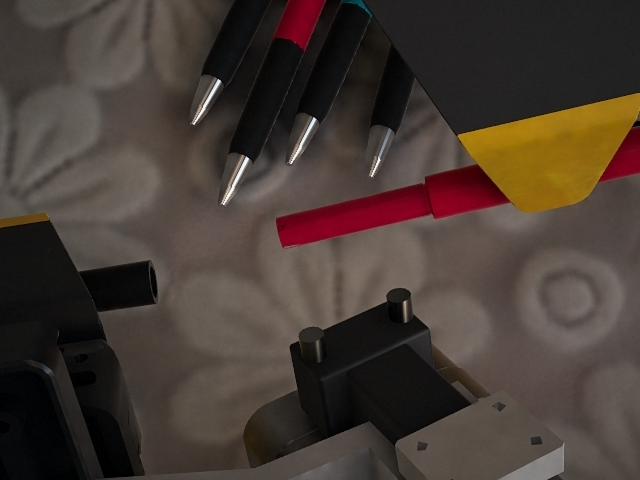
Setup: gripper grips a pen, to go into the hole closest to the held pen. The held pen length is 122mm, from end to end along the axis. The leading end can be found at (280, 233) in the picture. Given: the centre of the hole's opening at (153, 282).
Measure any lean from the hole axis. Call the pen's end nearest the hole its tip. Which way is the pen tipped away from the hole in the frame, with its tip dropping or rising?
dropping
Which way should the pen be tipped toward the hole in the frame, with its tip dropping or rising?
rising
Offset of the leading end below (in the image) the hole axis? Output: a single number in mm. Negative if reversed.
-6.7
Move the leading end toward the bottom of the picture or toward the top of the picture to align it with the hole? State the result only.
down
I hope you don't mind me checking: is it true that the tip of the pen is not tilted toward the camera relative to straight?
Yes
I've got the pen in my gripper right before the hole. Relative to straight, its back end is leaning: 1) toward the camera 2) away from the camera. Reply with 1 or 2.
1
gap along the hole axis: 30.4 mm
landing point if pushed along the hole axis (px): (149, 253)
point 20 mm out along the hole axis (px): (239, 269)
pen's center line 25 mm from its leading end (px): (386, 208)
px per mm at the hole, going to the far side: 0.7
